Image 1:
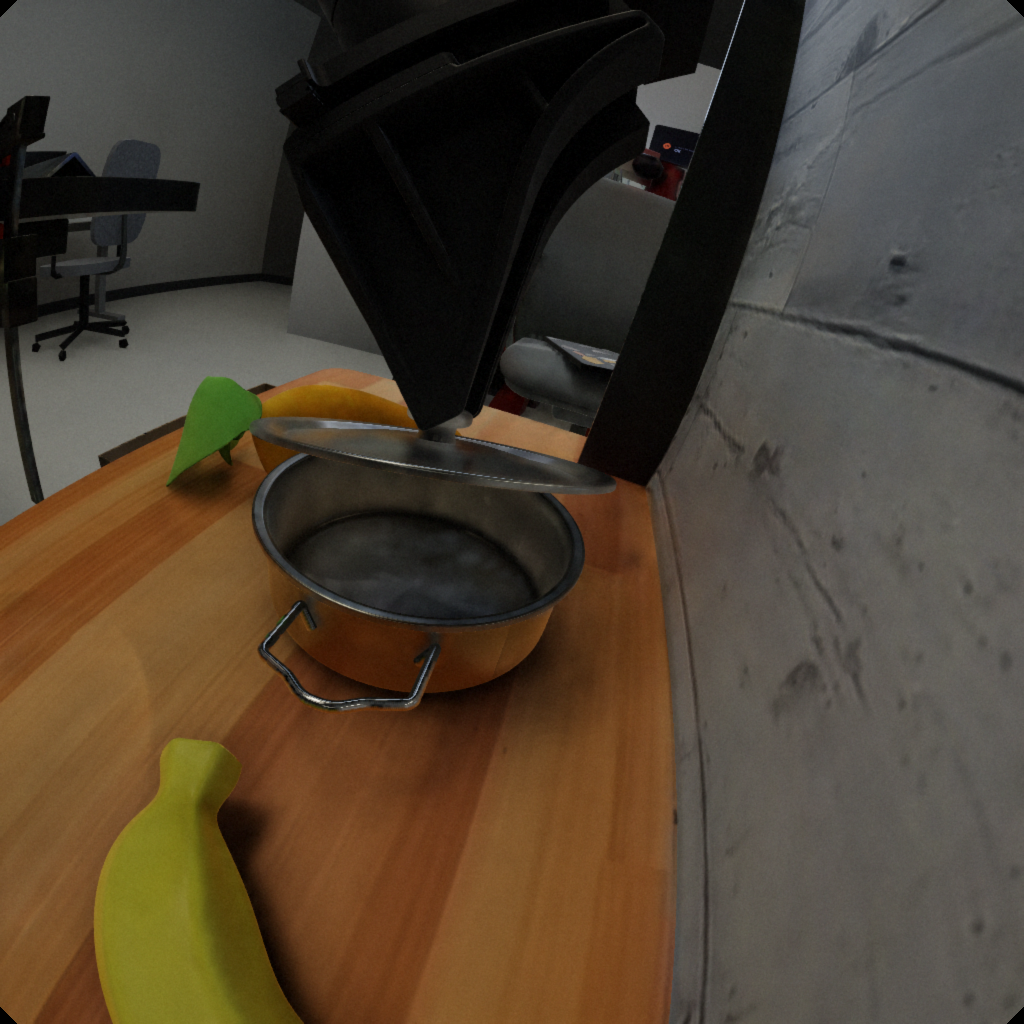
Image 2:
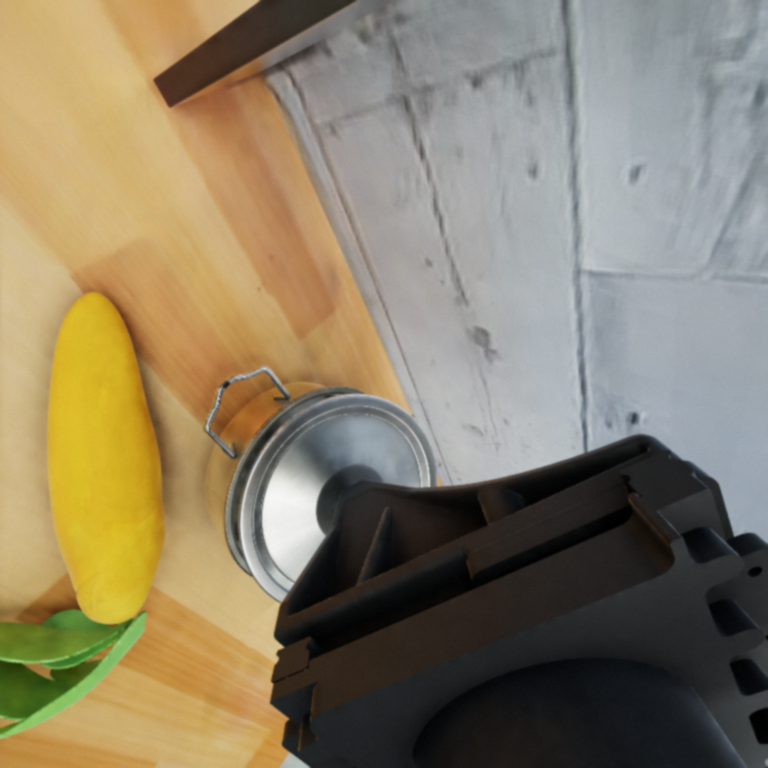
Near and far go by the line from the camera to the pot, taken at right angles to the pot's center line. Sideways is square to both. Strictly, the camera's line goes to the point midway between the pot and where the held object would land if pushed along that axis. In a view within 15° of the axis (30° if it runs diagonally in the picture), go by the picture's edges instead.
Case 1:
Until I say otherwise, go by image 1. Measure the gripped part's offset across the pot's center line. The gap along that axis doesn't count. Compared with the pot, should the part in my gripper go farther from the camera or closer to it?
It should go farther from the camera.

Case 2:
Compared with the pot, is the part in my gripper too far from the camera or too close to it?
It's too close to the camera.

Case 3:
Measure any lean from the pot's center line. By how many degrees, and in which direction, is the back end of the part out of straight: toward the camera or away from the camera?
17.6°, away from the camera

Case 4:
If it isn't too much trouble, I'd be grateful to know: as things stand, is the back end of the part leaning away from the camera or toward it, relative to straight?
Away

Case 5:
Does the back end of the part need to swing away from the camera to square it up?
No
